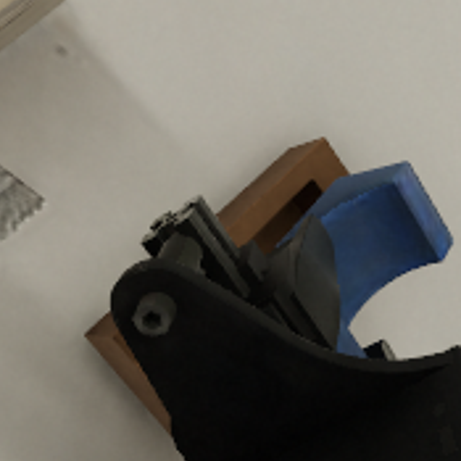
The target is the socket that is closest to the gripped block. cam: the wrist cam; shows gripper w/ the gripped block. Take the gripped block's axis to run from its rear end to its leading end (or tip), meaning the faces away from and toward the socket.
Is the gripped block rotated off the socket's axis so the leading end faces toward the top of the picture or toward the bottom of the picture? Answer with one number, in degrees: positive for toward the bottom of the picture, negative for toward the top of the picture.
+1.7
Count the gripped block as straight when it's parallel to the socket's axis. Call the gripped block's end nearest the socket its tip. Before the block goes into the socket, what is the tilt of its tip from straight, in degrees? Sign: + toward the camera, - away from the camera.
+7.2°
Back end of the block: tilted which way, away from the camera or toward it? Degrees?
Away from the camera, 7.2°
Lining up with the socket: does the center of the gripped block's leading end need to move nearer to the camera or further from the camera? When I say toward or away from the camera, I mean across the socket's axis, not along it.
Nearer
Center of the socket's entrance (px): (278,281)
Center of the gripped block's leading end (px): (308,279)
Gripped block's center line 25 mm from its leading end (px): (373,272)
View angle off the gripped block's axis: 42.3 degrees
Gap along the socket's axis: 11.7 mm
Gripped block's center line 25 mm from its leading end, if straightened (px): (364,275)
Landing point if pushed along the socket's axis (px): (285,280)
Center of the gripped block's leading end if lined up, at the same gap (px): (301,279)
